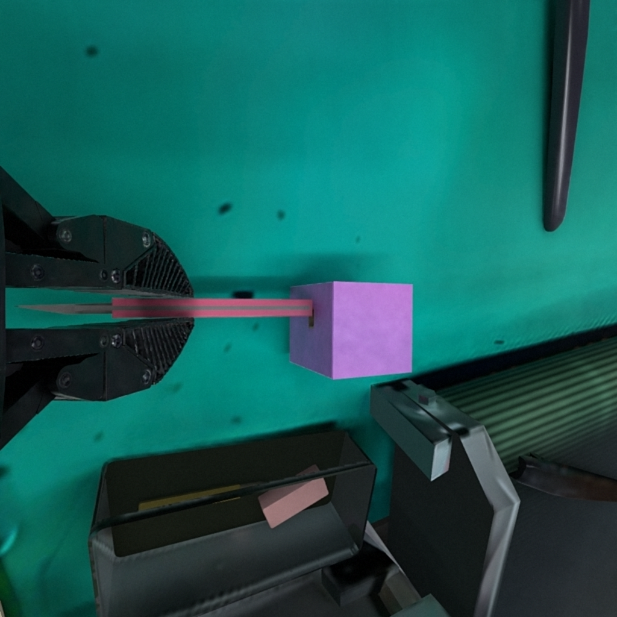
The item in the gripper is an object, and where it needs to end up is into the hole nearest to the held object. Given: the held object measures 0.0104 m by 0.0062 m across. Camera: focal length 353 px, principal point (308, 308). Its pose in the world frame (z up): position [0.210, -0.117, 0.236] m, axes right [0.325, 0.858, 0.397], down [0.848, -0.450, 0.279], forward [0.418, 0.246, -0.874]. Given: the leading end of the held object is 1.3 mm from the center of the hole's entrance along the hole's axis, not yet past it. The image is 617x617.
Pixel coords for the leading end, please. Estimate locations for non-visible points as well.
(311, 307)
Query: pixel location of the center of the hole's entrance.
(311, 317)
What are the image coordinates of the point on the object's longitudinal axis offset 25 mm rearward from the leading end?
(272, 307)
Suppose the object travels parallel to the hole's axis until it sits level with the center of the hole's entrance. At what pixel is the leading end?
(312, 307)
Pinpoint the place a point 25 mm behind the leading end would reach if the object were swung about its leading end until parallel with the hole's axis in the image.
(273, 307)
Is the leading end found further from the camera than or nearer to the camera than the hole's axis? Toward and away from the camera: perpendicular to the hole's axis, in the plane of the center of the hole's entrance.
Nearer
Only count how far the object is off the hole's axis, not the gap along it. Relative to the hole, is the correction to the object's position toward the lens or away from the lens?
Away from the lens
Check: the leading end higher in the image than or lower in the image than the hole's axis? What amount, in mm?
Higher, 6 mm
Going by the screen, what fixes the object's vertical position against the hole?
Bring it lower
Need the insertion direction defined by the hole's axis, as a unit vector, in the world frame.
[0.47, 0.88, 0.00]
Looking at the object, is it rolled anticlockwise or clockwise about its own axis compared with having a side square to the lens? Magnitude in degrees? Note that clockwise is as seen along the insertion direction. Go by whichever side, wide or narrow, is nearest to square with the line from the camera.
Hard to tell from this view: probably between 13° clockwise and 16° anticlockwise. A closer look or another angle would help.
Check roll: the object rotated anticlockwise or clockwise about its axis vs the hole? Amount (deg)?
Unclear from this view: somewhere between 26° clockwise and 3° anticlockwise. I'd look again from closer, or from another side.
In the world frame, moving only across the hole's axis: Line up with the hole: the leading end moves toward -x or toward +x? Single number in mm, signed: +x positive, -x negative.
6
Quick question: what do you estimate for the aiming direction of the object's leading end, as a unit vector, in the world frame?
[0.45, 0.89, 0.05]
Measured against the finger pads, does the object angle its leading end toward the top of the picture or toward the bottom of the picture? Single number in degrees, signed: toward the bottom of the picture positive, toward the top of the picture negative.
0
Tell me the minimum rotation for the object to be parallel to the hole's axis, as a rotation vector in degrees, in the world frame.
[-3, 1, -1]
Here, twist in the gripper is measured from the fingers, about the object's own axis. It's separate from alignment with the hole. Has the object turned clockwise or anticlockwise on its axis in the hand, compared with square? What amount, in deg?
Unclear from this view: somewhere between 19° clockwise and 10° anticlockwise. I'd look again from closer, or from another side.
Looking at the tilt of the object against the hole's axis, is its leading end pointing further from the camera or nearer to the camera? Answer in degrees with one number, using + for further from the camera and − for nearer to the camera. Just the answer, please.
-3
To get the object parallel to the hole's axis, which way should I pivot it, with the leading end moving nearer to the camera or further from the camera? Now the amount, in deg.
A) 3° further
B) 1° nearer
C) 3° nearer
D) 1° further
A
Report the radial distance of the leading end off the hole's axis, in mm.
7 mm
